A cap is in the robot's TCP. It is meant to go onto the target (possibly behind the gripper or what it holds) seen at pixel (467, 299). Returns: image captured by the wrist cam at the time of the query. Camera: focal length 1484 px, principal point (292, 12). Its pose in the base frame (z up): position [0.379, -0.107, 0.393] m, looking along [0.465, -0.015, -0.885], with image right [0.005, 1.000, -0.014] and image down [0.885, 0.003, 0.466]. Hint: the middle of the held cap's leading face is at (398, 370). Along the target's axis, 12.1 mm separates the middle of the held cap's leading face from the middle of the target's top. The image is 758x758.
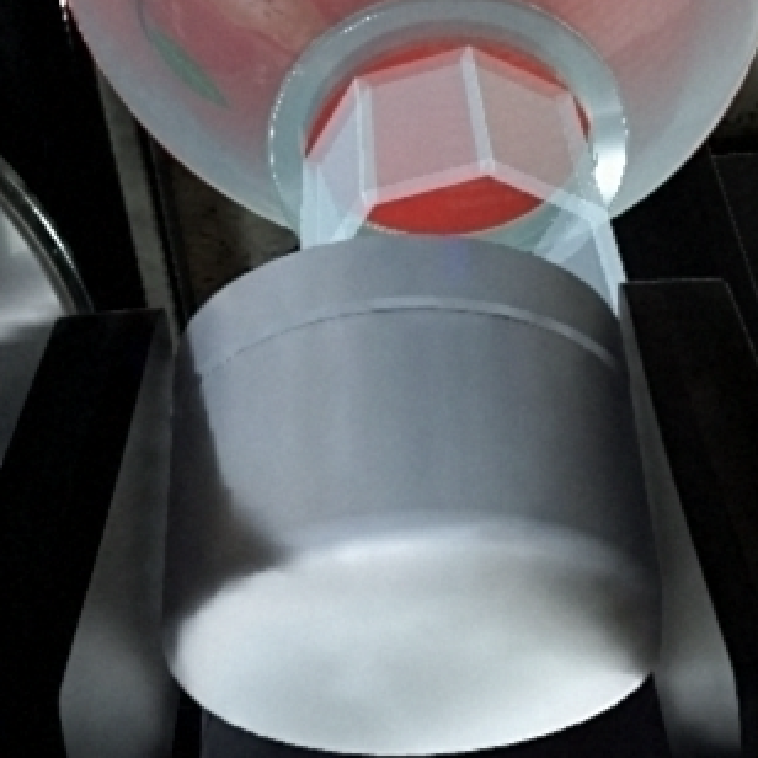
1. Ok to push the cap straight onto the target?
No. Tilt the cap's rear end 15° towards the camera, pivoting on its leading end. Shift the cap 5.5 mm right and 4.1 mm away from the camera. Then slide it straight on.

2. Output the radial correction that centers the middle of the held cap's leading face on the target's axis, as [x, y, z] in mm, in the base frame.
[3.4, 6.0, 0.0]

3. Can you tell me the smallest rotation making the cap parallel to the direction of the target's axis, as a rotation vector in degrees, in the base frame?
[2, -15, 0]

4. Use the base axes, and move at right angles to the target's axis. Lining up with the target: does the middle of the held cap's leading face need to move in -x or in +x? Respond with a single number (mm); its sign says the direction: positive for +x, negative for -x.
3.4

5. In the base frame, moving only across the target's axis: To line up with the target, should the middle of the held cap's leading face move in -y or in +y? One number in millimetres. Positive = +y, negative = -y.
6.0

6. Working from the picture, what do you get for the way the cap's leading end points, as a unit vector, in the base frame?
[-0.25, -0.03, -0.97]
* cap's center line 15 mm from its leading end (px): (415, 577)
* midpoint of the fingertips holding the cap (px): (397, 416)
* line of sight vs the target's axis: 39°
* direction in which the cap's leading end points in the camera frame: [-0.01, -0.68, 0.74]
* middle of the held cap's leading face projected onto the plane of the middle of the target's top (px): (391, 263)
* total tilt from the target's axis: 15°
